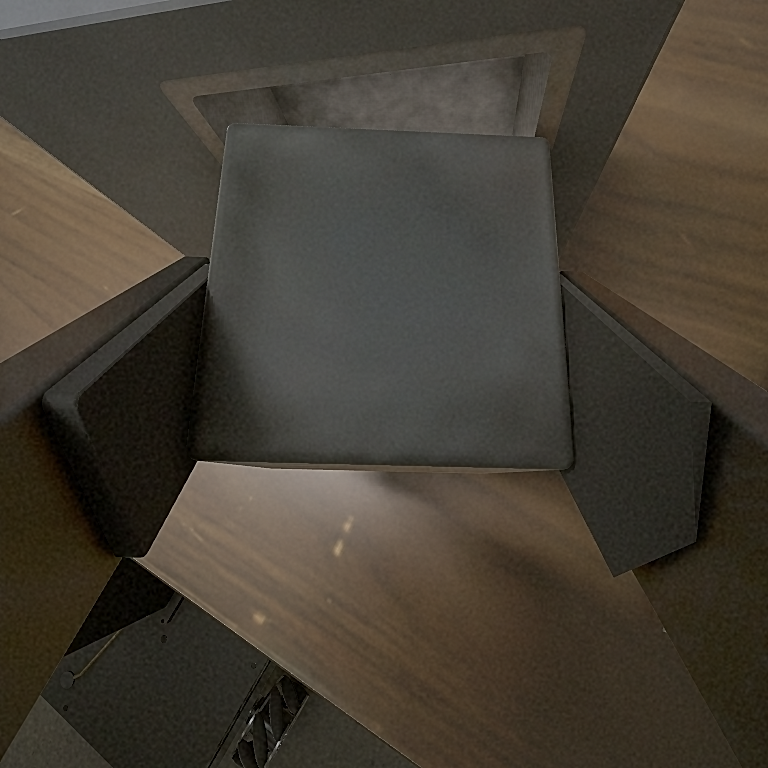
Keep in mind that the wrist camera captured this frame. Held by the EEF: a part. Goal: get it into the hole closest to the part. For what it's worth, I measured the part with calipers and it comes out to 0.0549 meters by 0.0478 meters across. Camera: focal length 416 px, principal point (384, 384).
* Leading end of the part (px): (385, 214)
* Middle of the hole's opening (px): (384, 182)
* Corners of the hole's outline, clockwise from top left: (188, 96), (554, 50), (511, 238), (300, 248)
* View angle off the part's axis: 55°
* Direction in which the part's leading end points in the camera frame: [0.02, -0.97, 0.22]
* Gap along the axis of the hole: 2.9 mm
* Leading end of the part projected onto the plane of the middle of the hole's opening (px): (385, 202)
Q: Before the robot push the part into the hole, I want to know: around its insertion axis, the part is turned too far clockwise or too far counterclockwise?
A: Too far clockwise
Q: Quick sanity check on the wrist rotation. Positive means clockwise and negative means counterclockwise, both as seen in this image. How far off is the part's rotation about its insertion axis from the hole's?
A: 12°
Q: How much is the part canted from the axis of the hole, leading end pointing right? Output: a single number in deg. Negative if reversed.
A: -1
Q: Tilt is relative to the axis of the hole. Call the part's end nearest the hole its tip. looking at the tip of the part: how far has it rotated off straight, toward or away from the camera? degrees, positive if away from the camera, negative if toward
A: +3°
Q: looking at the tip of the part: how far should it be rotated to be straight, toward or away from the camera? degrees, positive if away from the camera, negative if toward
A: -3°
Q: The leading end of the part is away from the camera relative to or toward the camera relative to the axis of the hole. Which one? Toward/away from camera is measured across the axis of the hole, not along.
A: Away
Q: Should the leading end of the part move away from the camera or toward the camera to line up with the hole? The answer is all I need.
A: Toward
